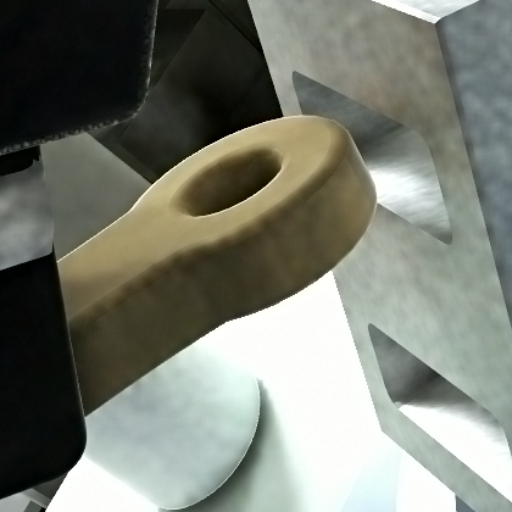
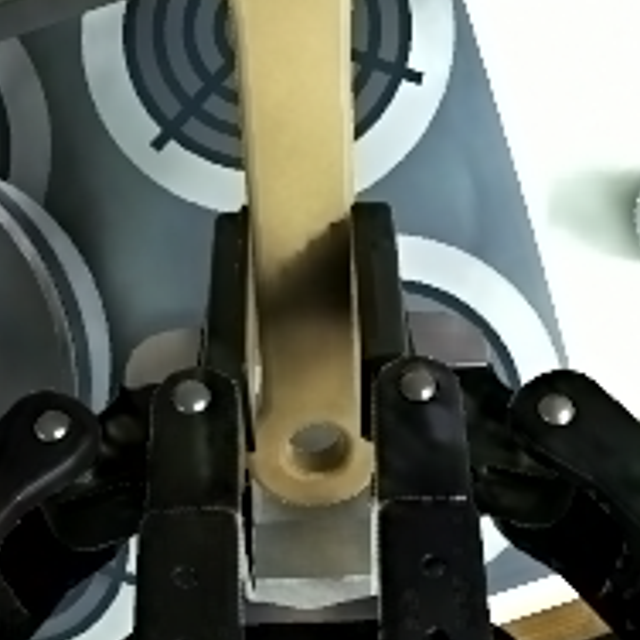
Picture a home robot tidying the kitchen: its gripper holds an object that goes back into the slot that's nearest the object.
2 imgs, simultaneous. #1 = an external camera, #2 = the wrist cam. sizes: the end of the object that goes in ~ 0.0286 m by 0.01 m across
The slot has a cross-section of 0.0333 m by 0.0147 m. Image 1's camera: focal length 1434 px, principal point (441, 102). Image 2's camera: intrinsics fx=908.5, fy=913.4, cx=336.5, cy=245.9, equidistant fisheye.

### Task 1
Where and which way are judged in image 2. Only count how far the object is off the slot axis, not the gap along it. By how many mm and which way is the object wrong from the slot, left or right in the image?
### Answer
1.7 mm left

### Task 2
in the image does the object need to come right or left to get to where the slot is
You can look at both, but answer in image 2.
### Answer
right

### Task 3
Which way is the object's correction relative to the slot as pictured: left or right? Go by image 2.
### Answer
Right

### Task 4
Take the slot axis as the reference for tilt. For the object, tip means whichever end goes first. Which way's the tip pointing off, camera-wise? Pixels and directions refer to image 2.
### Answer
Toward the camera.

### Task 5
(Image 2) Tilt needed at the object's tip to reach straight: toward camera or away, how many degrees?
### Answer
Away, 8°

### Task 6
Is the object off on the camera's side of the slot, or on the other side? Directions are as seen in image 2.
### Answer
the camera's side

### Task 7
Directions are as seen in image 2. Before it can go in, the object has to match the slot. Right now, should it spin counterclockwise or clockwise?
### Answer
clockwise
